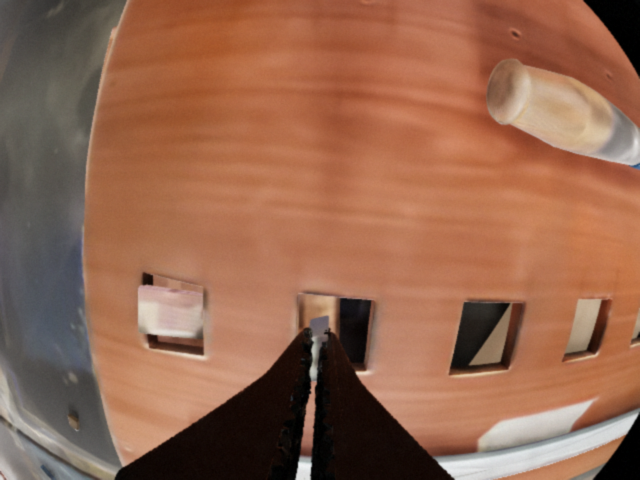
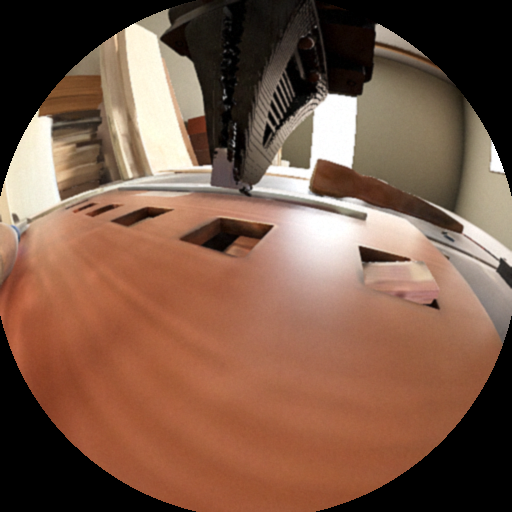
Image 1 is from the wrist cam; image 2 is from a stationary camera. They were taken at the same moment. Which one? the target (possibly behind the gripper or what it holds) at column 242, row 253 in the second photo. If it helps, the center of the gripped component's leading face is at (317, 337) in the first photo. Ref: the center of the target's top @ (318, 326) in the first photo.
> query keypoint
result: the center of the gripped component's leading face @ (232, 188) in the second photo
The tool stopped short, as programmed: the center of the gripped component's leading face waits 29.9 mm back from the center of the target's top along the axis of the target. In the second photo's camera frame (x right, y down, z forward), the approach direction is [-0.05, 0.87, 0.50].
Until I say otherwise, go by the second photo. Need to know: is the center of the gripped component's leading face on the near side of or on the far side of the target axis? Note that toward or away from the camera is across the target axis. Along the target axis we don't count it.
Near side
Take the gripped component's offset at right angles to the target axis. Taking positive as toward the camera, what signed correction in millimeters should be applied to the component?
-6.6 mm
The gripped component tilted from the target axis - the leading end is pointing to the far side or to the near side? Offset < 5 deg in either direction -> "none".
Near side
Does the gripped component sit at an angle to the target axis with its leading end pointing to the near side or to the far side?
Near side
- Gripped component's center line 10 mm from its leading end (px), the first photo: (315, 355)
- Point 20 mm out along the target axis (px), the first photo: (316, 345)
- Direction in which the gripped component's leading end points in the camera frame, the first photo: [0.05, -0.28, 0.96]
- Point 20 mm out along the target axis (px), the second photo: (242, 210)
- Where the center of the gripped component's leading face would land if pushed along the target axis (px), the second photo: (233, 261)
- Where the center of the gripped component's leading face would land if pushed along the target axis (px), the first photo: (320, 310)
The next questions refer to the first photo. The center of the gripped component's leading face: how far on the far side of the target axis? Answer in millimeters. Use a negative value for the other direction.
-7.7
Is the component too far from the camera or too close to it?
Too close to the camera, by 7.7 mm.
